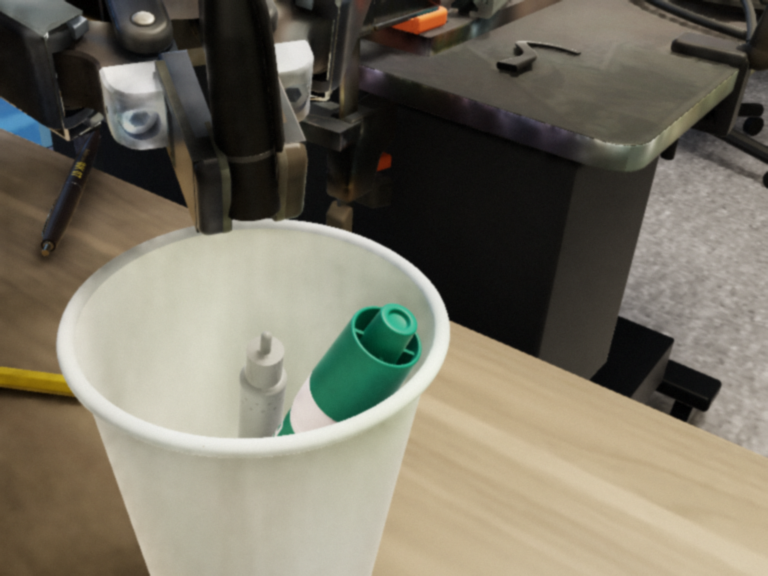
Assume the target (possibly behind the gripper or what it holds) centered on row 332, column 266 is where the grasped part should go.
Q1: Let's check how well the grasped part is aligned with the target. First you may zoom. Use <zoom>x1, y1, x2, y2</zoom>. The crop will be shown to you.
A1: <zoom>50, 40, 380, 370</zoom>
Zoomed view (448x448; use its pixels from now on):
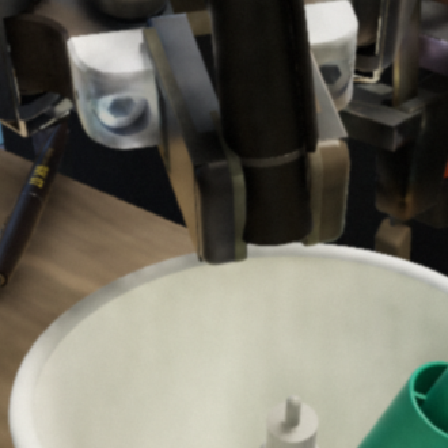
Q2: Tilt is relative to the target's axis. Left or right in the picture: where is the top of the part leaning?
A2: Left
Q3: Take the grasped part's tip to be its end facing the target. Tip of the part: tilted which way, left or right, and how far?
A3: 5° to the right
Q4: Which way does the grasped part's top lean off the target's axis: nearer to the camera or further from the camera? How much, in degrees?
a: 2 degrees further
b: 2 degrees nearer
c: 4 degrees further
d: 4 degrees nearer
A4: a
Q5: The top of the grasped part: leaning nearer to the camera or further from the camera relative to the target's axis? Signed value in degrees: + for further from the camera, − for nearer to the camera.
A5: 2
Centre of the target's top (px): x=294, y=397
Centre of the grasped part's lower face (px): x=274, y=228
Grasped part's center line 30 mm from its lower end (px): x=253, y=39
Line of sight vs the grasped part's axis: 63 degrees
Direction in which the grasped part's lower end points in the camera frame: [0.02, 0.84, 0.54]
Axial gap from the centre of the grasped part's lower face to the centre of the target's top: 32 mm
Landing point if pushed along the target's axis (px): x=278, y=395
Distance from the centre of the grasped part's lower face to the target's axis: 3 mm
